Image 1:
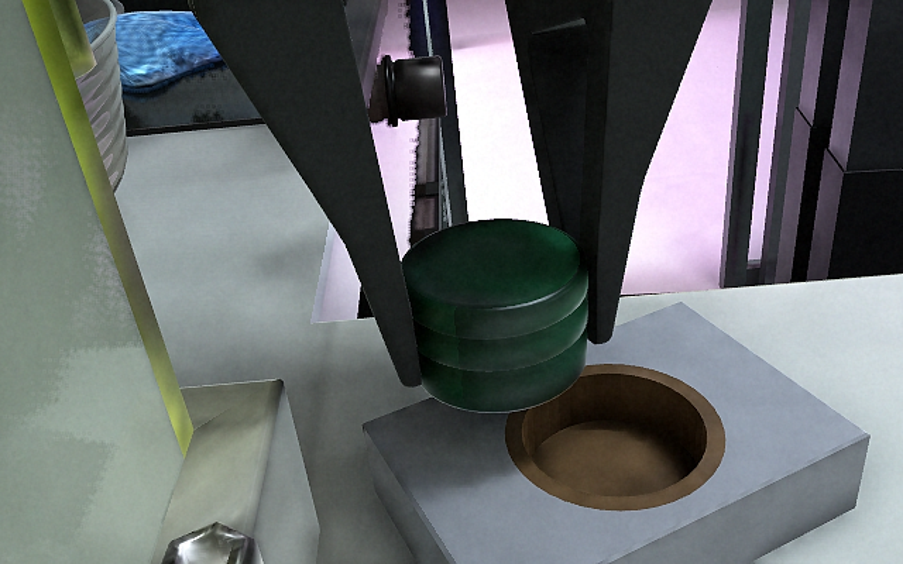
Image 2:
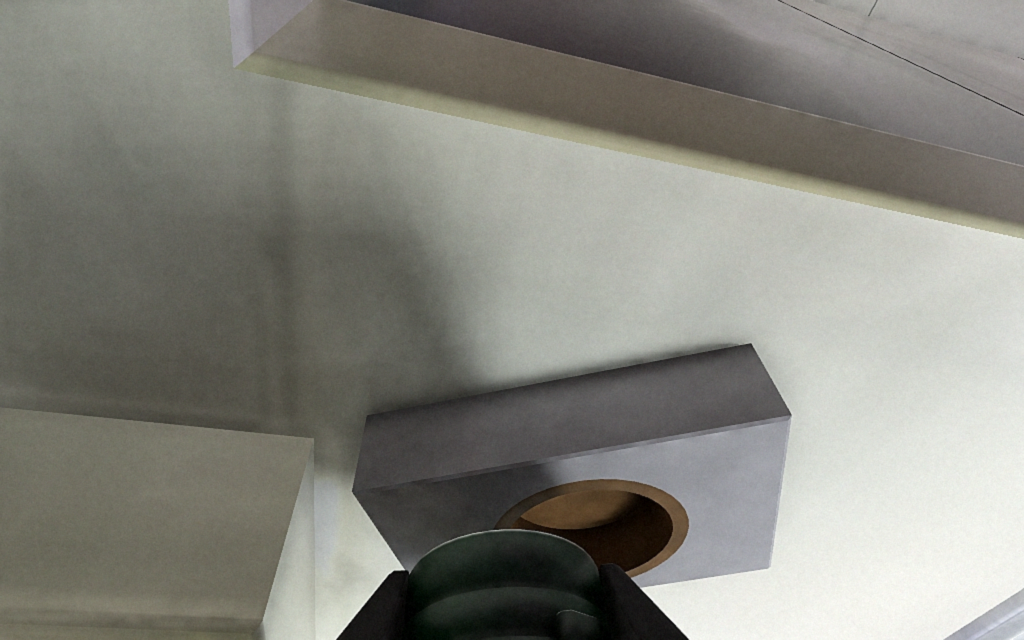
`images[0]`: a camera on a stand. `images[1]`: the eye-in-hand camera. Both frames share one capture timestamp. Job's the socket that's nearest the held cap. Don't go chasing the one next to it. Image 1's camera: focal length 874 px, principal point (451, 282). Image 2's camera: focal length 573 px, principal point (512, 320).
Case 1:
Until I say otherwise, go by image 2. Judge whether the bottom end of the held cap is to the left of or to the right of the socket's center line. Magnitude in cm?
1.77 cm left
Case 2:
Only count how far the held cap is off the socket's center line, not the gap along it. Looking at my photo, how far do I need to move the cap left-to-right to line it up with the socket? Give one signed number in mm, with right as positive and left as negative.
+17.7 mm
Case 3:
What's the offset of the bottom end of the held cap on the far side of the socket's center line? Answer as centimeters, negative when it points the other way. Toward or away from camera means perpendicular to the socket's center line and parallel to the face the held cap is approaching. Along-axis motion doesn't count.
-1.38
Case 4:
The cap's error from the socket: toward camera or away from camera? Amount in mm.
Toward camera, 13.8 mm.
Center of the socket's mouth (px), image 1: (612, 429)
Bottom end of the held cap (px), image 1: (498, 357)
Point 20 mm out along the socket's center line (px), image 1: (613, 348)
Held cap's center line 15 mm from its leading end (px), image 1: (493, 293)
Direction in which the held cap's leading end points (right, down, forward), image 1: [0.09, 0.85, 0.52]
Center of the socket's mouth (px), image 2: (589, 538)
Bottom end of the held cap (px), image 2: (503, 580)
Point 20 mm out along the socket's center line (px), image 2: (605, 637)
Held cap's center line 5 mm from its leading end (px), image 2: (504, 608)
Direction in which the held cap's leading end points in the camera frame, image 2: [-0.05, -0.62, 0.78]
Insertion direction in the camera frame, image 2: [-0.05, -0.63, 0.78]
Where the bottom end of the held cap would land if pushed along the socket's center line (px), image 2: (500, 510)
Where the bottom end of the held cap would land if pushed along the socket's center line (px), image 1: (503, 413)
